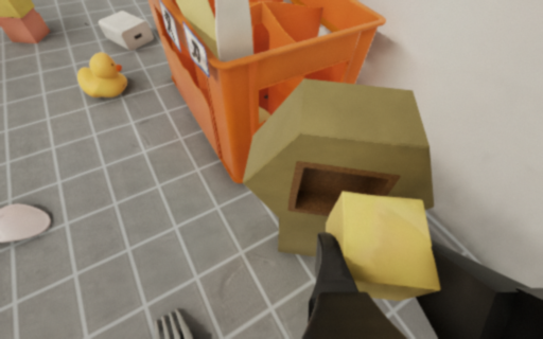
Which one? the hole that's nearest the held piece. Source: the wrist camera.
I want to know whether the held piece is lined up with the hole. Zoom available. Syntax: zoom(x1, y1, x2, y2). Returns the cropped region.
zoom(210, 69, 480, 339)
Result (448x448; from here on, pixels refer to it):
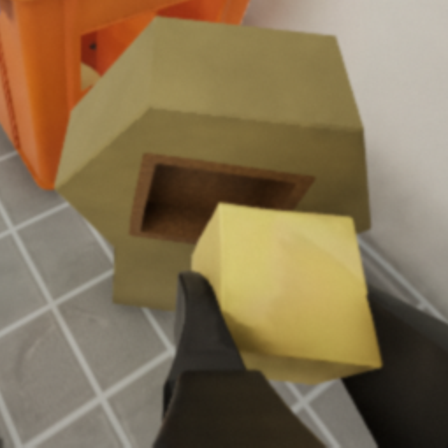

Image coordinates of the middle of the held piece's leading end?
(262, 236)

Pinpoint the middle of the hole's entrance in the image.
(210, 210)

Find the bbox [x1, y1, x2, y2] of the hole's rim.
[139, 163, 302, 246]

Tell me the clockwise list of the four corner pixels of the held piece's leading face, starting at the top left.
(218, 201), (356, 215), (297, 264), (189, 252)

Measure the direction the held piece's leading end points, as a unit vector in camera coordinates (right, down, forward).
[0.10, -0.84, 0.53]

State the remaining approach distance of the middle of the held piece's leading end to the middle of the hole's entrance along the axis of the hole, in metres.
0.0098 m

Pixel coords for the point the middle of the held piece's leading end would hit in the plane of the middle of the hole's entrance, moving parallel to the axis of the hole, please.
(259, 206)

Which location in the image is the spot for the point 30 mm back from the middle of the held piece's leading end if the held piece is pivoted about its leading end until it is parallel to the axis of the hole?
(274, 346)

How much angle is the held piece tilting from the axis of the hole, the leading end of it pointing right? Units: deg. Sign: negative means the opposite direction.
-0.5

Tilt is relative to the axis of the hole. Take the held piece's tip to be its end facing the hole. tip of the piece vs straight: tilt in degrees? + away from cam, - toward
-3.5°

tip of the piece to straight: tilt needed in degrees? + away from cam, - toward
+3.5°

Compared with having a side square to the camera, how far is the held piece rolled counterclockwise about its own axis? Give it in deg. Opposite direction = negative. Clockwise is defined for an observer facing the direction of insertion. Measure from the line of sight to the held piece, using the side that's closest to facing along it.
-21.7

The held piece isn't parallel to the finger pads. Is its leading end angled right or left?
Right

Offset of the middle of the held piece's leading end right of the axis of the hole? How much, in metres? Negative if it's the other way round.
0.0145

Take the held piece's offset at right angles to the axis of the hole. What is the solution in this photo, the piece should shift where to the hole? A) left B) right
A
